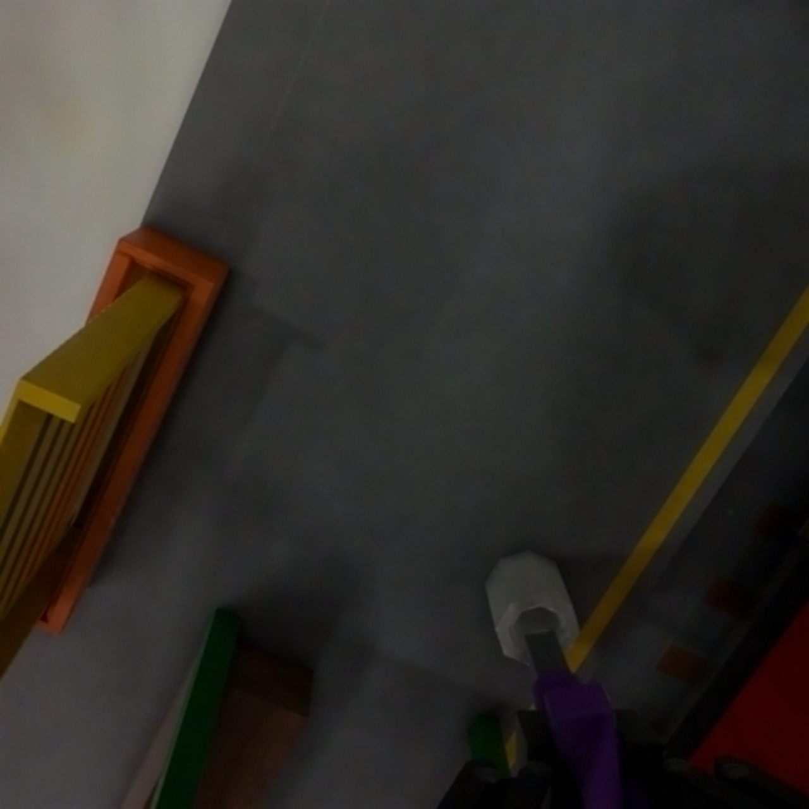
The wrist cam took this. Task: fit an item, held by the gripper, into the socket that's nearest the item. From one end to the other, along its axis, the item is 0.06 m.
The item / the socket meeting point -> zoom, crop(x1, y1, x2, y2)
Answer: crop(420, 520, 640, 740)
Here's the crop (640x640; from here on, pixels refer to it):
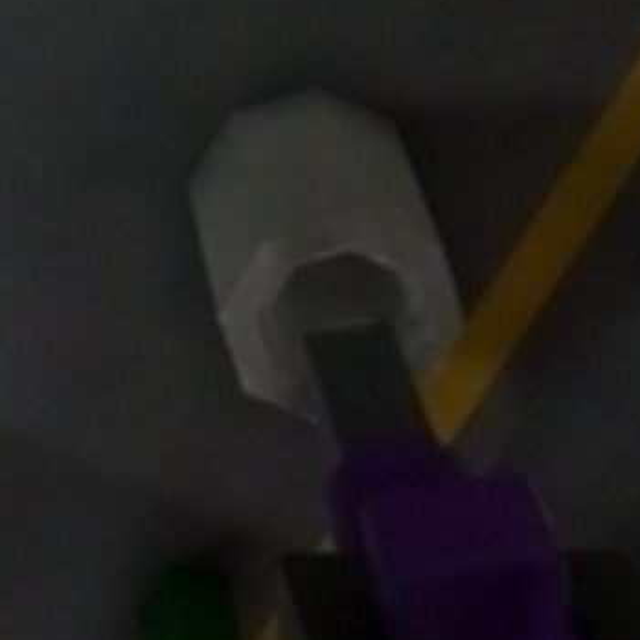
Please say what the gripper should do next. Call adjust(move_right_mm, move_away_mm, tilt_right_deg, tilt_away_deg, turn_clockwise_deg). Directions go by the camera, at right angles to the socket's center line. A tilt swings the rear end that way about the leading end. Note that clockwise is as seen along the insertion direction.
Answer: adjust(0.6, 4.7, -2, 6, 0)
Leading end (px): [345, 350]
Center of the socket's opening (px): [342, 322]
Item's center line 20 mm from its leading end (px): [388, 471]
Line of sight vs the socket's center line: 35°
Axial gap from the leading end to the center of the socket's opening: 10.8 mm
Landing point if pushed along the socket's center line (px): [324, 283]
